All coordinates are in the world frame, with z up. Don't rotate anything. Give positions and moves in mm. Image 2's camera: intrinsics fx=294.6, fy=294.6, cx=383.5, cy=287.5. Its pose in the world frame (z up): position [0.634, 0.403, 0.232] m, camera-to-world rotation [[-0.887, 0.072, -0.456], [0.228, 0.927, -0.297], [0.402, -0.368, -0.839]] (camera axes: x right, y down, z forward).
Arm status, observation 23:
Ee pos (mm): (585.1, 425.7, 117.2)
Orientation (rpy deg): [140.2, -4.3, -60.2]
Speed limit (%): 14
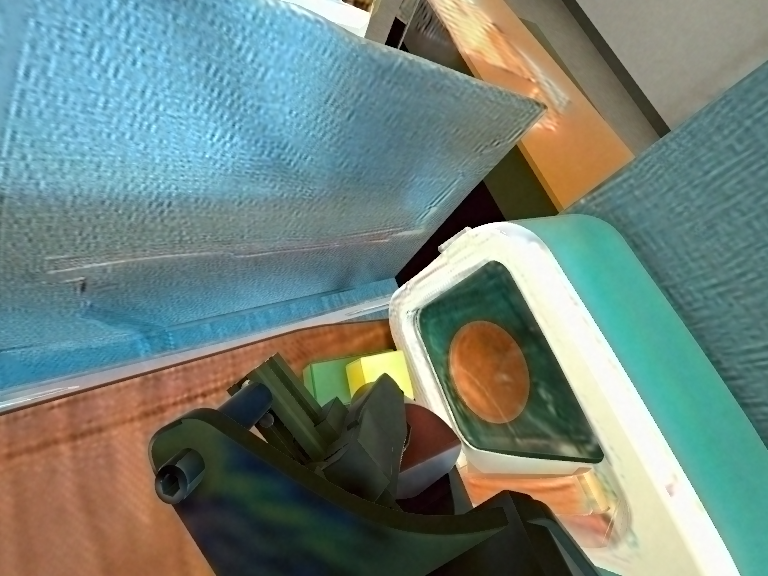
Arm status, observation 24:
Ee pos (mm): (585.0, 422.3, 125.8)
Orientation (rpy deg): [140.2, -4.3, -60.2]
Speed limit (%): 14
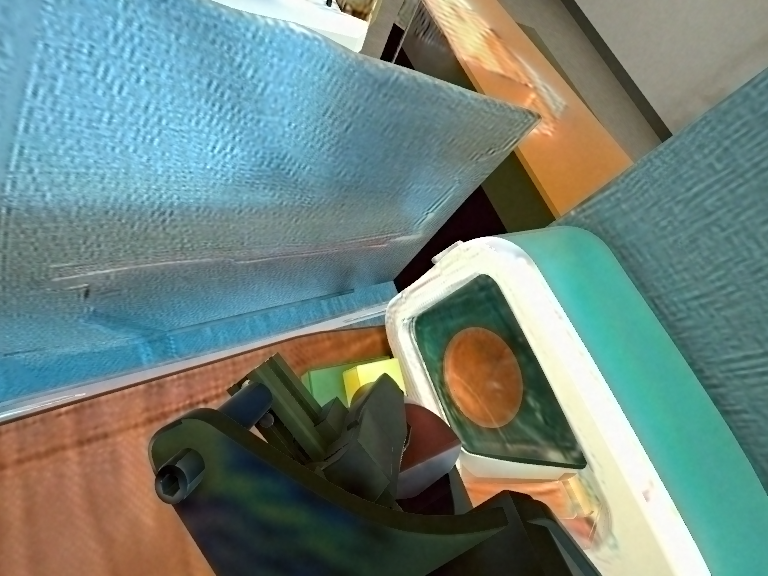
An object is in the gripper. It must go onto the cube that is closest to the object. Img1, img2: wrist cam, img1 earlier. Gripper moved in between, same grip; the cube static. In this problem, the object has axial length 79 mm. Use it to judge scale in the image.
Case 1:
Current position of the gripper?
(585.0, 422.3, 125.8)
